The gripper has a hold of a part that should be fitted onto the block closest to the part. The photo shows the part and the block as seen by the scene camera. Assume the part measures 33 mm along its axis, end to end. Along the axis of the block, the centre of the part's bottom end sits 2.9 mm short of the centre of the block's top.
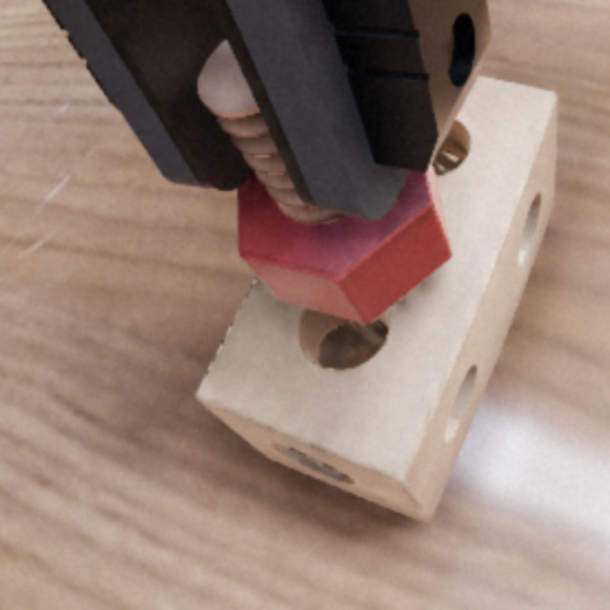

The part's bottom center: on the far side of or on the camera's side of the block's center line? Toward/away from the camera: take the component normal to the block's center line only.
Camera's side
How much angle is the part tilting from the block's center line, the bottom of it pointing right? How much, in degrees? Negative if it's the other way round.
5
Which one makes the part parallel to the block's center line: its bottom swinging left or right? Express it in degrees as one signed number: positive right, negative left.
-5
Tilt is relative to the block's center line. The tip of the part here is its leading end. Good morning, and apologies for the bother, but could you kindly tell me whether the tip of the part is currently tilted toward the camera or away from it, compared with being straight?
Toward
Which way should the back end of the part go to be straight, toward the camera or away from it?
Toward the camera, by 2°.
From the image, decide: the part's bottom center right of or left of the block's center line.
Left
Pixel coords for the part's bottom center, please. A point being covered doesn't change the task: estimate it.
(358, 237)
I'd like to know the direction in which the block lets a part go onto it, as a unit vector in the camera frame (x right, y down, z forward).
[0.26, 0.36, 0.90]
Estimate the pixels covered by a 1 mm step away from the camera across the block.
6.3
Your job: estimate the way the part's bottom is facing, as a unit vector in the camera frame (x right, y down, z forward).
[0.36, 0.36, 0.86]
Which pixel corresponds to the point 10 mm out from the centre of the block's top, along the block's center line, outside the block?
(375, 184)
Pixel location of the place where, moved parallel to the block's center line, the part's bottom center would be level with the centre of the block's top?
(362, 248)
